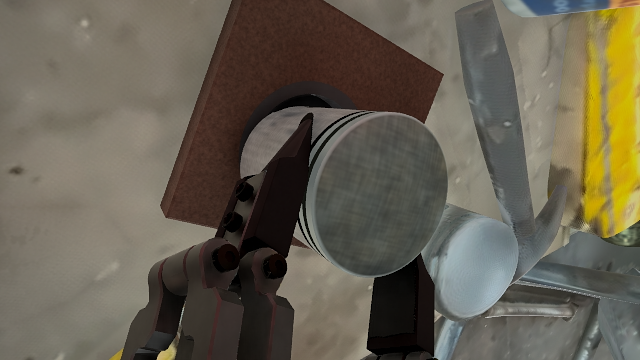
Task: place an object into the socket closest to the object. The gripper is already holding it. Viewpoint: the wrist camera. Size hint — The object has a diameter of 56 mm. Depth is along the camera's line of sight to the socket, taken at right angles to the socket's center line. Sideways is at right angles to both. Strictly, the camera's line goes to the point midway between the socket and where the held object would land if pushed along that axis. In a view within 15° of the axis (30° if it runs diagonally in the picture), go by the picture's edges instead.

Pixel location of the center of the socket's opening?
[308, 154]

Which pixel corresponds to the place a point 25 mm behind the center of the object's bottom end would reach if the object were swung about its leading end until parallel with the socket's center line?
[322, 178]

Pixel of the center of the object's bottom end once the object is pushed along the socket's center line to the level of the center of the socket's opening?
[291, 162]

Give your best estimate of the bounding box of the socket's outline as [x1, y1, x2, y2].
[252, 94, 357, 210]

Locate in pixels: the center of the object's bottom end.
[297, 166]

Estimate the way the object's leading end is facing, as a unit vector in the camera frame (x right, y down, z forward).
[-0.48, -0.18, 0.86]

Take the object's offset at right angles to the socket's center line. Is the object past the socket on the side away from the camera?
No

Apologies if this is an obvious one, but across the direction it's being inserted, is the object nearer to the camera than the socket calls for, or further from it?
nearer

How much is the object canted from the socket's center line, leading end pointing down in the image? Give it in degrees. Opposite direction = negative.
3.3

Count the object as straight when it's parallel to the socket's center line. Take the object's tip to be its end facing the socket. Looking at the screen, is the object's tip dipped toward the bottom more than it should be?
Yes
